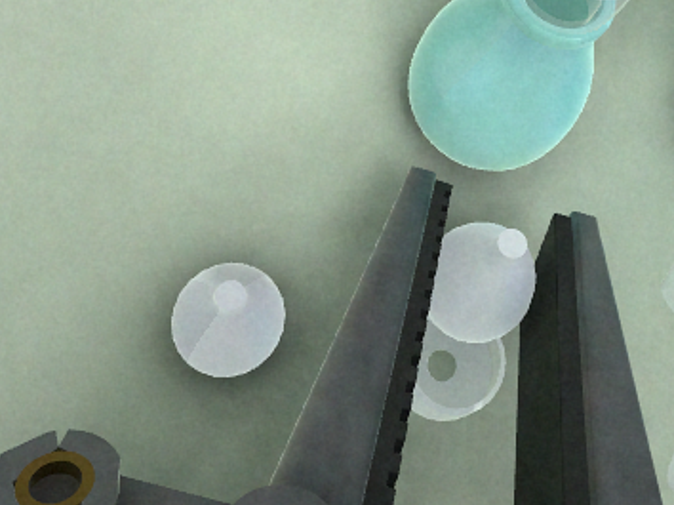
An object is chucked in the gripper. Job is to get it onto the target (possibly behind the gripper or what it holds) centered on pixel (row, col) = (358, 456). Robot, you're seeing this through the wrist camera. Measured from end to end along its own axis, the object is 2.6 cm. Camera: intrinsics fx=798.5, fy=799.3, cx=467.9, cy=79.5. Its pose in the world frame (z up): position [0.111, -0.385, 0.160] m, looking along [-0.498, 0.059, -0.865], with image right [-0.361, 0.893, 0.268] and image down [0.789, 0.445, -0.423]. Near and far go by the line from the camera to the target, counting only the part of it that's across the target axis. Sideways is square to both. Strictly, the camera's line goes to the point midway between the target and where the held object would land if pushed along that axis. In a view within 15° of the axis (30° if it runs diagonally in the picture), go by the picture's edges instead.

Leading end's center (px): (472, 286)
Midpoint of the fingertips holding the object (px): (486, 249)
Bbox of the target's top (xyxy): [404, 304, 506, 415]
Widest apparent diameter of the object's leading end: 113 px
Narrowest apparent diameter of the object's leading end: 105 px
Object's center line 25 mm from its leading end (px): (511, 245)
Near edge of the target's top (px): (411, 386)
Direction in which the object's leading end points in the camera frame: [-0.23, 0.47, 0.85]
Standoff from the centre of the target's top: 10.5 mm
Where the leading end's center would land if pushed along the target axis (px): (457, 297)
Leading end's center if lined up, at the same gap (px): (472, 351)

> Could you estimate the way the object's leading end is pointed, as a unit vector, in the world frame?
[0.03, 0.06, -1.00]

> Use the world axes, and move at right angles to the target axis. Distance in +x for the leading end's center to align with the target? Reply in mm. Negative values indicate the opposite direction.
10.2

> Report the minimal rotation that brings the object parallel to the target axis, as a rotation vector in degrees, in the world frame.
[-3, 2, 0]

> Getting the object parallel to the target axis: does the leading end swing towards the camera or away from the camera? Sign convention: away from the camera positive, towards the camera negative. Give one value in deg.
-1

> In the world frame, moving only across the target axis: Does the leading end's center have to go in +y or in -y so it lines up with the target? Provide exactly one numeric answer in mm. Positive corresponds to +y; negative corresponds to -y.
3.9

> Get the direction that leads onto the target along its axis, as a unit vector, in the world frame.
[0.00, 0.00, -1.00]

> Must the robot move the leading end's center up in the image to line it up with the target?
No

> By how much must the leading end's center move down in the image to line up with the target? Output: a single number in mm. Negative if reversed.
9.2

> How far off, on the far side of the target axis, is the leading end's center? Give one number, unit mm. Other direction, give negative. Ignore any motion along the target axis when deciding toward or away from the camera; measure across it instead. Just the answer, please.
5.8

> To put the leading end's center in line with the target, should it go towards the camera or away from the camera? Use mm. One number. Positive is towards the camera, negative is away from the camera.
5.8

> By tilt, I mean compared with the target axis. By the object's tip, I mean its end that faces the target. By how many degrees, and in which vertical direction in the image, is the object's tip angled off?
4° down
